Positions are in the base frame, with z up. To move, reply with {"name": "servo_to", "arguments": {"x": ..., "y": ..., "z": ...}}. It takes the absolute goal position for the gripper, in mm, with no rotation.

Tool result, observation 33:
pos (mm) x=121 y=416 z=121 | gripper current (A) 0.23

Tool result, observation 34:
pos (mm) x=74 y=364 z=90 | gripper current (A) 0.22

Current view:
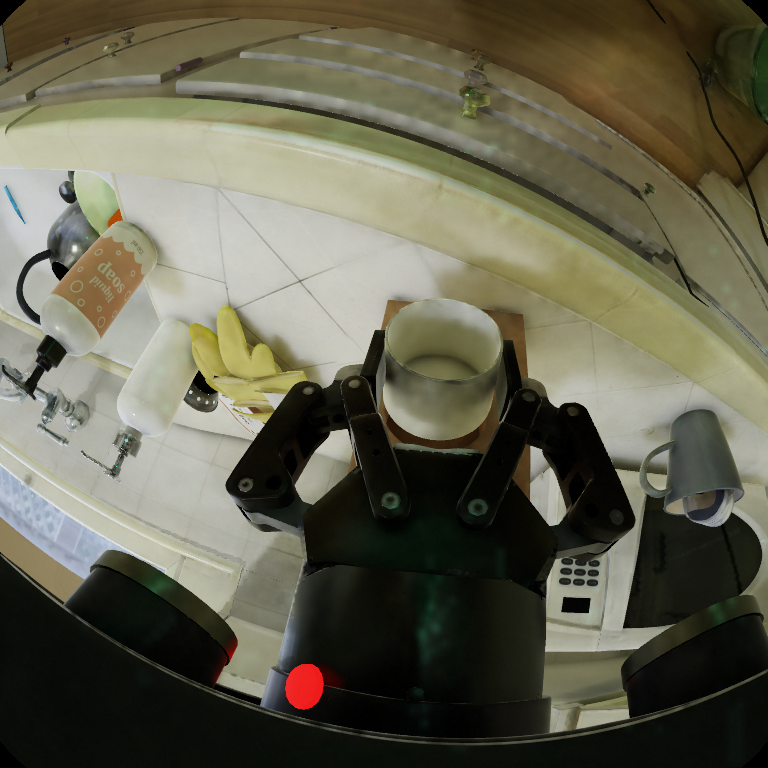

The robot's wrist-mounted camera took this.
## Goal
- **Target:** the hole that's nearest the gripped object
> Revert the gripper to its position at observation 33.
{"name": "servo_to", "arguments": {"x": 121, "y": 416, "z": 121}}
